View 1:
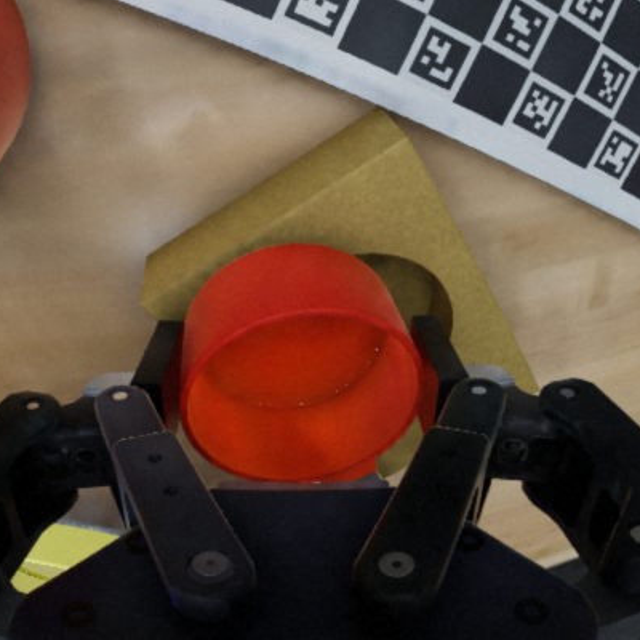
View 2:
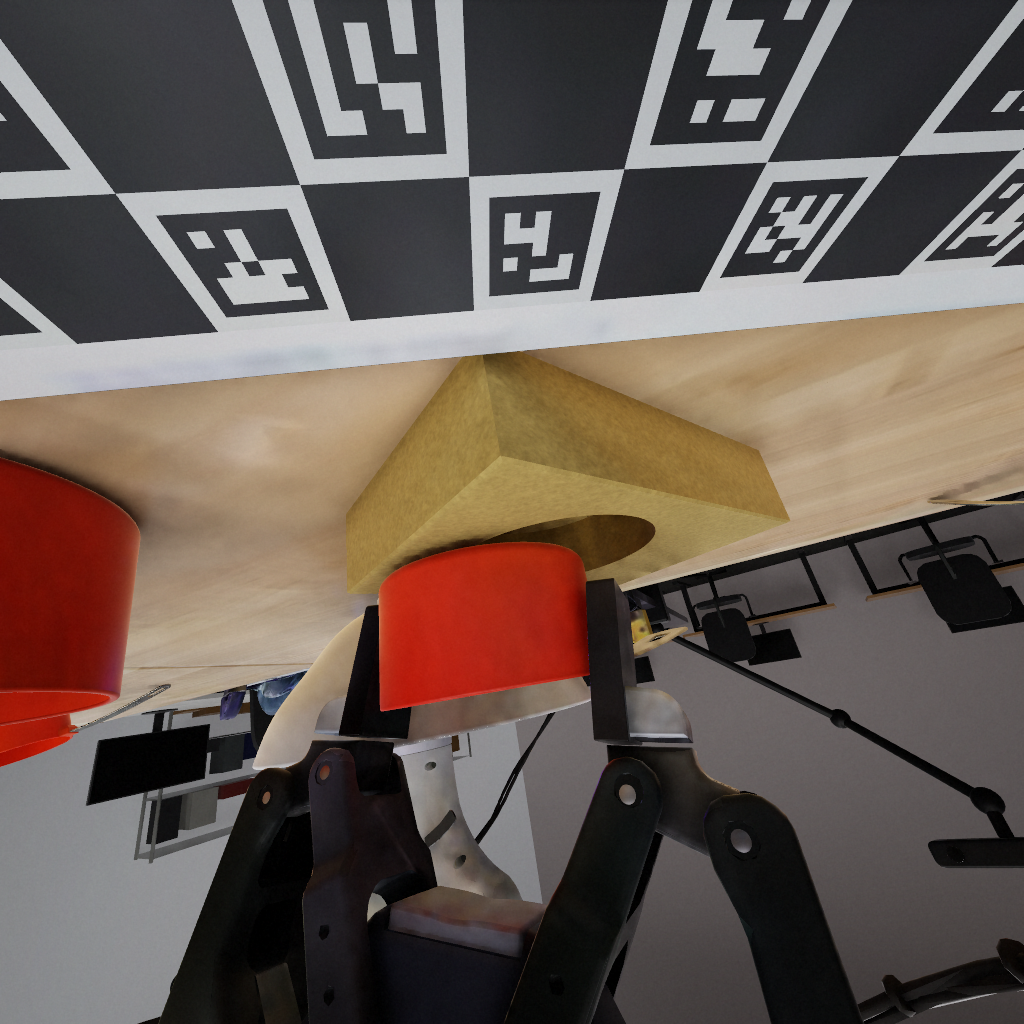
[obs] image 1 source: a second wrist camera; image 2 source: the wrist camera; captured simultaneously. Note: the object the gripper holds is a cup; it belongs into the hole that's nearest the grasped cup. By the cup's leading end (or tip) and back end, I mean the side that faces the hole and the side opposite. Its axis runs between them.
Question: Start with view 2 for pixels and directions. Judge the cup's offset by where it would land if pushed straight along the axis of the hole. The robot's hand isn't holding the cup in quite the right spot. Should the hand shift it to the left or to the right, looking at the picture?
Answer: It should shift it to the right.
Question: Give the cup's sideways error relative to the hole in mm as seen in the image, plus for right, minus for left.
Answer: -22.8 mm
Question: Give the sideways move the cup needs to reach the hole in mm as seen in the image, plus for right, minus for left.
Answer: +22.8 mm
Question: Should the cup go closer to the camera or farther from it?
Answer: Farther
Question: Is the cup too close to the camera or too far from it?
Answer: Too close
